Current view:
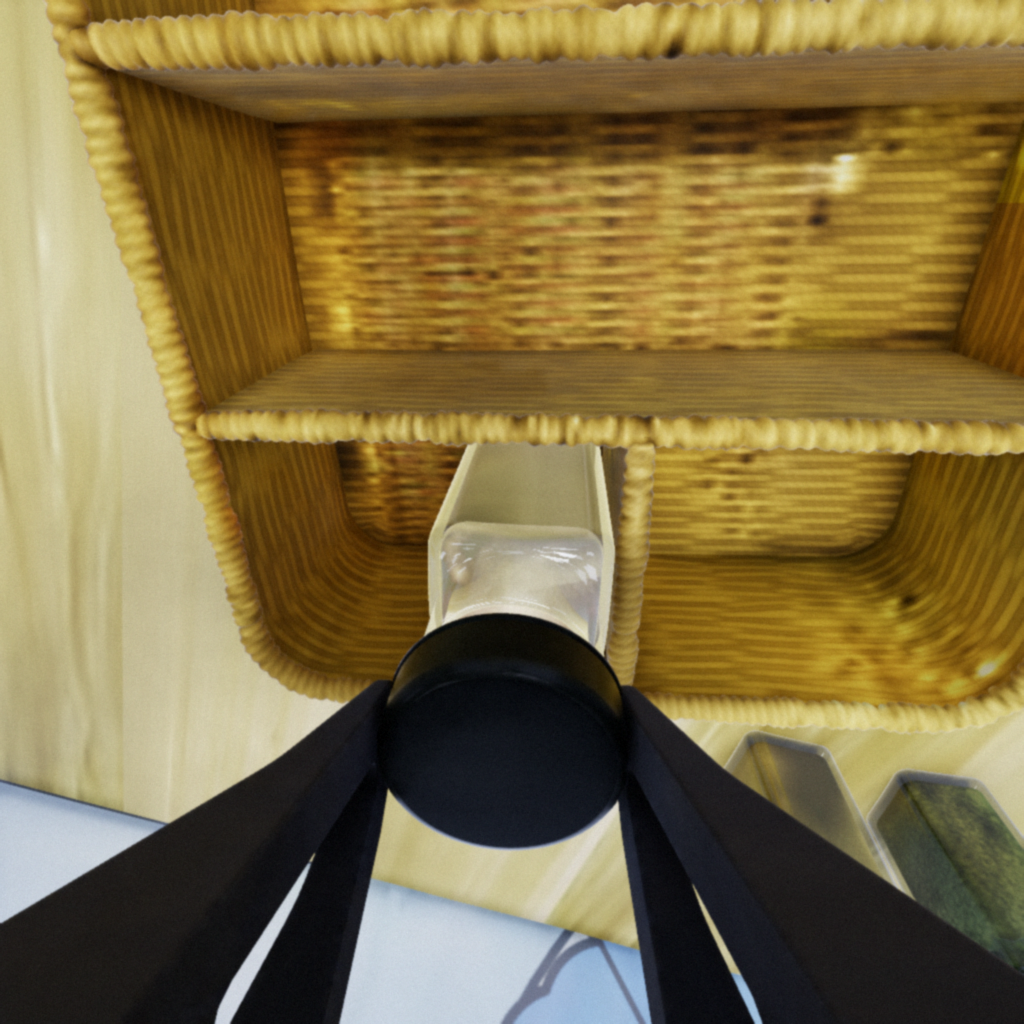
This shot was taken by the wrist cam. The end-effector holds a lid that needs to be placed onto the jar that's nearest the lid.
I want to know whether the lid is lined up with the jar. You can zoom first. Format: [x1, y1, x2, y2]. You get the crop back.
[340, 540, 650, 850]
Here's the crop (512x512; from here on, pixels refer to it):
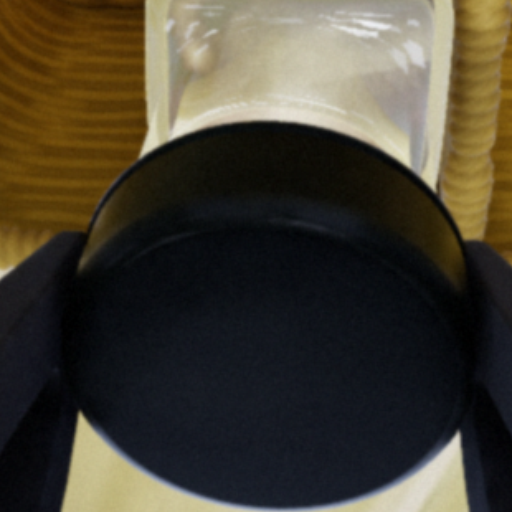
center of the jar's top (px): [283, 219]
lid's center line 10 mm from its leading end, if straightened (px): [266, 354]
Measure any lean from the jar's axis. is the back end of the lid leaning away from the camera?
no
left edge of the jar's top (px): [130, 201]
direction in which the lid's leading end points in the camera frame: [0.07, -0.41, 0.91]
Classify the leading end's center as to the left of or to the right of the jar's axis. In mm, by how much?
left, 0.2 mm
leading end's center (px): [275, 280]
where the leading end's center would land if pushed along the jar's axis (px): [281, 220]
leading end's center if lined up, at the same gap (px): [276, 279]
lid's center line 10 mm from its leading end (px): [267, 350]
